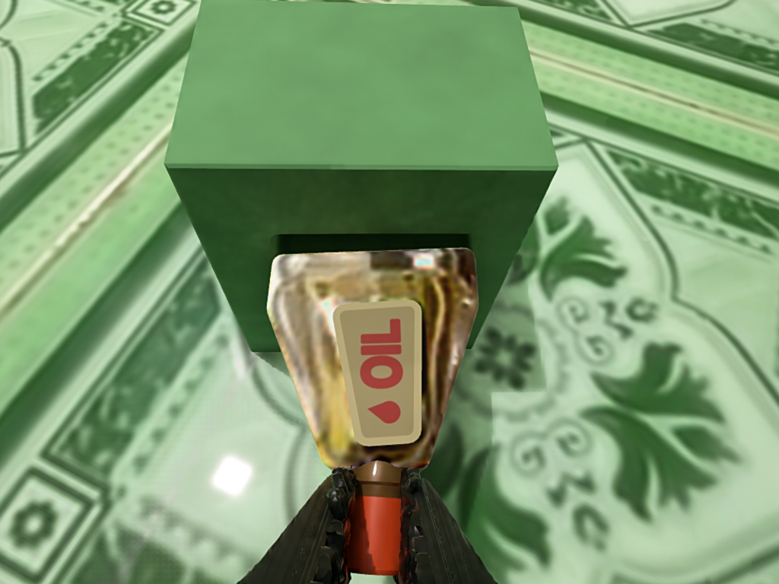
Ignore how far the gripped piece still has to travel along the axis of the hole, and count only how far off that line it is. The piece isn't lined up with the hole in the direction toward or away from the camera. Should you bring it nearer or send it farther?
Farther
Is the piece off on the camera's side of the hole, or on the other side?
the camera's side
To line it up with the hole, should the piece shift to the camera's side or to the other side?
the other side
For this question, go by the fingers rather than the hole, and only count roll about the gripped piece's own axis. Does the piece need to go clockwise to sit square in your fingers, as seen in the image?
Yes
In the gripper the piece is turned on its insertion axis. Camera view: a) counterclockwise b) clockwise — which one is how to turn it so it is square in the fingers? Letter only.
b
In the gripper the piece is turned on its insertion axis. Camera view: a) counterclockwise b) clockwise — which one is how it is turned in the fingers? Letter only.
a
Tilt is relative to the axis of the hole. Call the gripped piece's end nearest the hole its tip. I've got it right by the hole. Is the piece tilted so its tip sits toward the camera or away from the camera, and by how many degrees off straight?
Tip toward the camera, 5°
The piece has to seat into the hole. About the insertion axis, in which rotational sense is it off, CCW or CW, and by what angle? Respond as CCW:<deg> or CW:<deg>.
CCW:3
